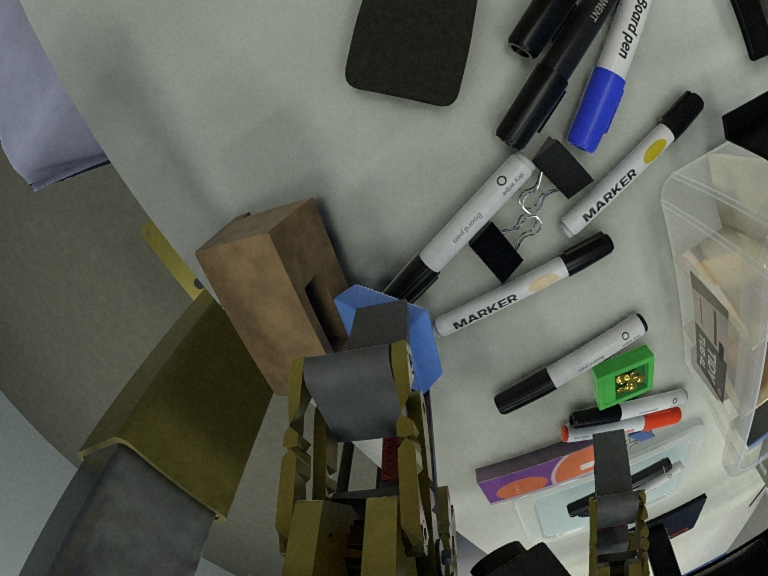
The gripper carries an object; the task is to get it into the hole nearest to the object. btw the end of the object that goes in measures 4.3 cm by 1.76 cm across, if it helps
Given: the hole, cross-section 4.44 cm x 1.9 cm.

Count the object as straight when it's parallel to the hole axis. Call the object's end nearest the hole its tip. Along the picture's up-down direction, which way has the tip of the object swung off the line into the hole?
Upward
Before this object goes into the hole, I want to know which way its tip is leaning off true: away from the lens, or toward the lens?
Away from the lens
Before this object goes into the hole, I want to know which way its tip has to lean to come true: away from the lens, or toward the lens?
Toward the lens
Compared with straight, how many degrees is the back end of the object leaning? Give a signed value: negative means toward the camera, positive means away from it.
-24°
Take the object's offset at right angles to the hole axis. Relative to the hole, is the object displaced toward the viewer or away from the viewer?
Away from the viewer
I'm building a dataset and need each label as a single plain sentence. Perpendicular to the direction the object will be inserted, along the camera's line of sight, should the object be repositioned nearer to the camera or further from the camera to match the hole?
It should be repositioned nearer to the camera.
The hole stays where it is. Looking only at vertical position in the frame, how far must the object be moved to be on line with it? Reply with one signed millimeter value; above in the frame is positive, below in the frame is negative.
+5.0 mm
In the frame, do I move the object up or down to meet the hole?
up
